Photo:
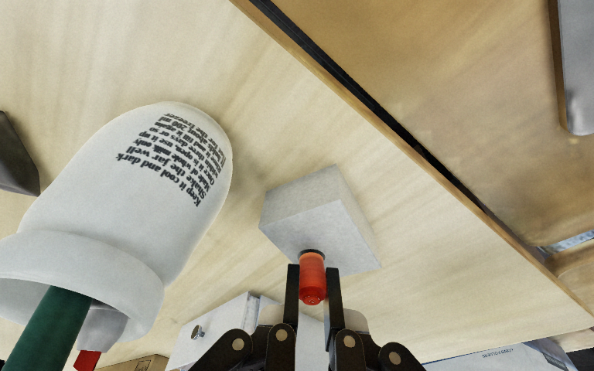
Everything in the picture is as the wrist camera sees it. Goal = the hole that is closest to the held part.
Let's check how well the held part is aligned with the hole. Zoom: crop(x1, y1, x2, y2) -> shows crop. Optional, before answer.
crop(250, 210, 350, 310)
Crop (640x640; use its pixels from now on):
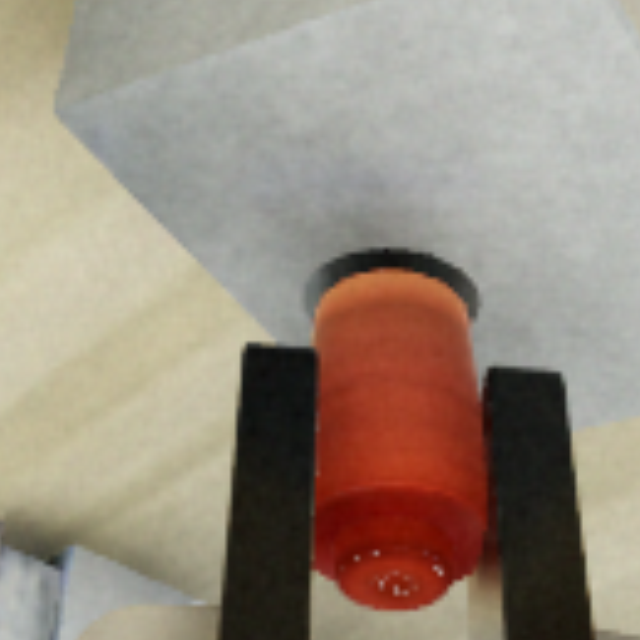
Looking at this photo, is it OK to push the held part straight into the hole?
Not yet. Tilt the held part's rear end 4° farther from the camera, pivoting on its leading end. Move the held part 5.9 mm farther from the camera. Then guide it straight in.
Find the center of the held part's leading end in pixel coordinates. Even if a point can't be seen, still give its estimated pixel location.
[391, 317]
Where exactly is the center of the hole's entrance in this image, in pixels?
[390, 302]
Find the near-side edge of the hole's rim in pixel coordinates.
[391, 248]
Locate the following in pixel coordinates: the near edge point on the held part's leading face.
[391, 267]
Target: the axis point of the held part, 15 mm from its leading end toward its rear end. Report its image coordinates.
[392, 450]
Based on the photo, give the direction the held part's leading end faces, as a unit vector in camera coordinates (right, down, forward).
[0.04, -0.60, 0.80]
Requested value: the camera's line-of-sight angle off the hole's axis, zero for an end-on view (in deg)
57
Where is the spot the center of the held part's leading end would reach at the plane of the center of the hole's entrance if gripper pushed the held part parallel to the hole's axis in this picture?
[391, 269]
